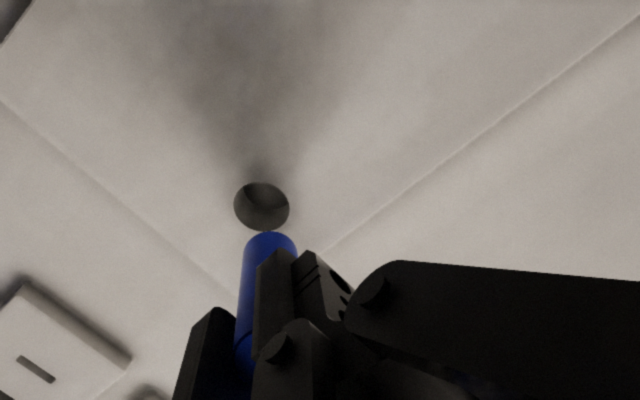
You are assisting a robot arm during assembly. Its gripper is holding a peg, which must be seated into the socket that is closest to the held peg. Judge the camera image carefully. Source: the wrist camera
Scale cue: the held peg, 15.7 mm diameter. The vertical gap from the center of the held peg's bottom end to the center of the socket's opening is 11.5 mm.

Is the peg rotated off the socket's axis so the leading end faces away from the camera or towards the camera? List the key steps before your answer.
Leading end at (270, 255)
10 mm back along its center line: (270, 271)
If it were straight, that would be at (264, 276)
The difference has a component of 5.6 px towards the camera
At about 2.96 px/mm, that's 5.6 / 2.96 = 1.9 mm
Its rear end leans asin(1.9 / 10) = 11° that way, so its leading end points away from the camera
Answer: Away

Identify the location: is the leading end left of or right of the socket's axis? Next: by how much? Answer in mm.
6.8 mm right

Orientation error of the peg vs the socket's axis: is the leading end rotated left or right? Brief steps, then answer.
Leading end at (270, 255)
10 mm back along its center line: (270, 271)
If it were straight, that would be at (264, 276)
The difference has a component of 4.2 px right
At about 3.68 px/mm, that's 4.2 / 3.68 = 1.1 mm
Its rear end leans asin(1.1 / 10) = 6° that way, so its leading end points left
Answer: Left

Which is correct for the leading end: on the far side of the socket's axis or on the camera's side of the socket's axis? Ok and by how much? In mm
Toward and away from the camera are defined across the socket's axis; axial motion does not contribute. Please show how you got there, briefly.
Leading end at (270, 255), socket at (261, 207)
Gap along the axis ≈ 11.5 mm
Pushed straight in, it lands at (276, 234)
Its miss has a component of 21.4 px away from the camera
Scale that way ≈ 2.8 px/mm
Offset = 21.4 / 2.8 = 7.6 mm
Answer: 7.6 mm to the far side
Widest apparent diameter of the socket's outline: 57 px
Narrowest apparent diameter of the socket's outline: 48 px
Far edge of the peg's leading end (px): (263, 279)
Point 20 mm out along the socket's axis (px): (248, 243)
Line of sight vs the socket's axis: 31°
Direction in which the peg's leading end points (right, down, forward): [-0.09, -0.34, 0.94]
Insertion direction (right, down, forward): [0.08, -0.47, 0.88]
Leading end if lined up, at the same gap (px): (254, 227)
